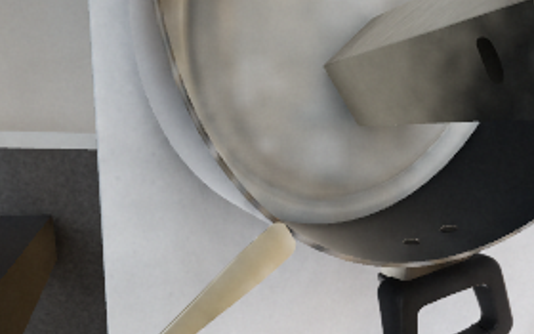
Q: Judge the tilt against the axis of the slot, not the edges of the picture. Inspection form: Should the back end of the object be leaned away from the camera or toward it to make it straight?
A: The back end should be leaned 12° away from the camera.
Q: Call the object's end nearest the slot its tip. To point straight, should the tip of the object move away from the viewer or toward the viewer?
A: toward
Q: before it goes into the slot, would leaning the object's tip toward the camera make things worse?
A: no
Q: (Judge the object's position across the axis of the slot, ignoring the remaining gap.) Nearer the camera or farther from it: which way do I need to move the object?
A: Nearer the camera.
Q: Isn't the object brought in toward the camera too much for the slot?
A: No
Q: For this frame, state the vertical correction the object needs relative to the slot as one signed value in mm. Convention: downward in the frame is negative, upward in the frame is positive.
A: -3.5 mm
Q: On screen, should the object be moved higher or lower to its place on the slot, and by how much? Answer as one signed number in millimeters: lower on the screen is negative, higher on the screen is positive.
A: -3.5 mm
